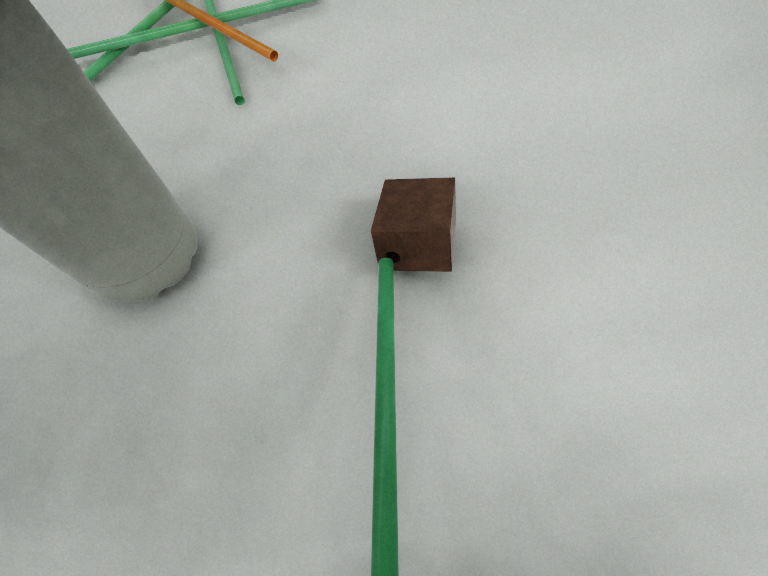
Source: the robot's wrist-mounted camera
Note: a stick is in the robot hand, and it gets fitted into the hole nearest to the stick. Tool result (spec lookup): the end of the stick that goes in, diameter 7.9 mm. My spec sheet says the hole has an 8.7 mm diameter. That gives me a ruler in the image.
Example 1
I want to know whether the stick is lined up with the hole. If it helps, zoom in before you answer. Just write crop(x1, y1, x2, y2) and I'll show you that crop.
crop(340, 230, 440, 330)
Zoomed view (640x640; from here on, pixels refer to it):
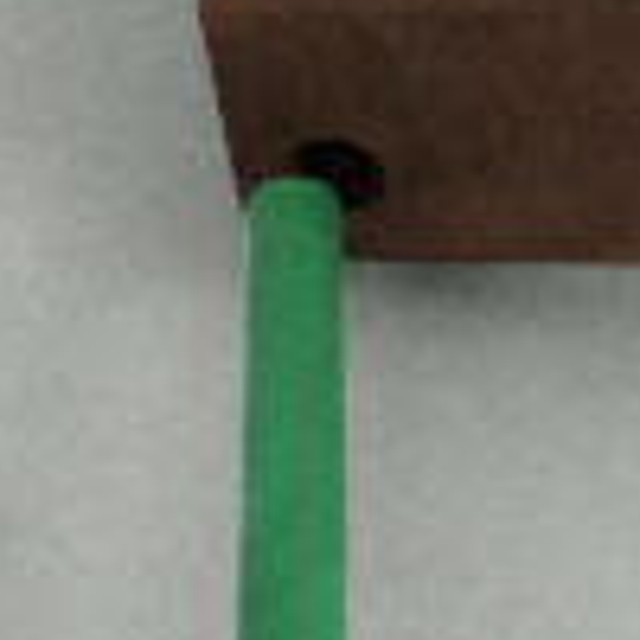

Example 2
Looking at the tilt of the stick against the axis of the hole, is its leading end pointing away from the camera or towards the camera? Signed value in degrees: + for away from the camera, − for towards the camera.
8

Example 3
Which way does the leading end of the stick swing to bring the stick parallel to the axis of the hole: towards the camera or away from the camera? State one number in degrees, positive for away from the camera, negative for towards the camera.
-8

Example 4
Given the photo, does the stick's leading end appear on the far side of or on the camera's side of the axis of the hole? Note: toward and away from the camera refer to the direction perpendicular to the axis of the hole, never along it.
camera's side
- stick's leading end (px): [293, 214]
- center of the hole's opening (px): [334, 176]
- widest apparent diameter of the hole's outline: 103 px
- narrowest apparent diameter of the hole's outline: 71 px
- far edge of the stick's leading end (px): [286, 250]
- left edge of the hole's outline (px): [284, 164]
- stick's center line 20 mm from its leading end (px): [294, 377]
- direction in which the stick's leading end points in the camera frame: [0.00, -0.67, 0.75]
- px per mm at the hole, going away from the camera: 8.4
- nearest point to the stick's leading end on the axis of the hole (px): [320, 243]
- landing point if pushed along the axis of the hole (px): [309, 146]
